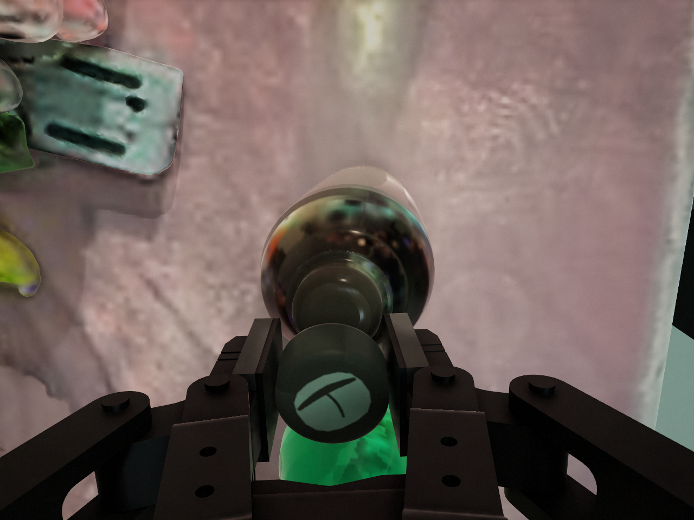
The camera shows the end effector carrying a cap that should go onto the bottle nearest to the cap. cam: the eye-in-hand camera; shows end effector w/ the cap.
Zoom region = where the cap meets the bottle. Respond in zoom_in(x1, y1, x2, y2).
zoom_in(190, 230, 420, 460)
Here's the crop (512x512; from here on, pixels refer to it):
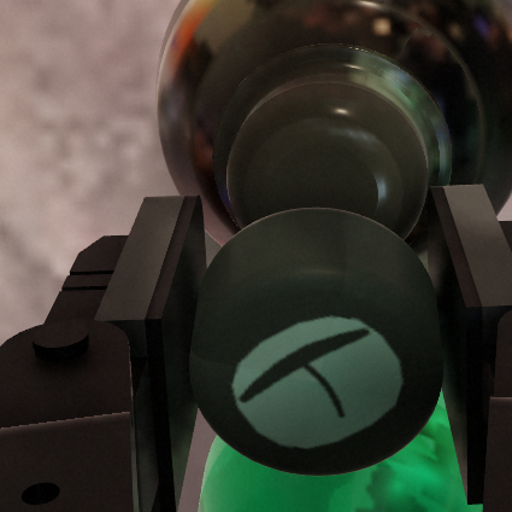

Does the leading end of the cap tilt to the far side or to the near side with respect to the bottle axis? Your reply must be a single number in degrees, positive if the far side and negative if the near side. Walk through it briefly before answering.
If it were straight, the cap would be seen about 26° from end-on
It's seen about 34° from end-on
Its back end leans 34 - 26 = 8° to the far side, so its leading end points to the near side
So: -8

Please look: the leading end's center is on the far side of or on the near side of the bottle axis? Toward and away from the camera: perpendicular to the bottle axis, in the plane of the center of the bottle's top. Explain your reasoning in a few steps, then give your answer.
Leading end at (318, 304), bottle at (323, 196)
Gap along the axis ≈ 5.0 mm
Pushed straight on, it lands at (320, 287)
Its miss has a component of 90.2 px to the far side
Scale that way ≈ 7.37 px/mm
Offset = 90.2 / 7.37 = 12.2 mm
So: Far side

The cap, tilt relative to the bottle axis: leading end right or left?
Left
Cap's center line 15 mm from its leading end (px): (319, 381)
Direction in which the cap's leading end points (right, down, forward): [-0.03, -0.39, 0.92]
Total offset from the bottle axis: 12.3 mm
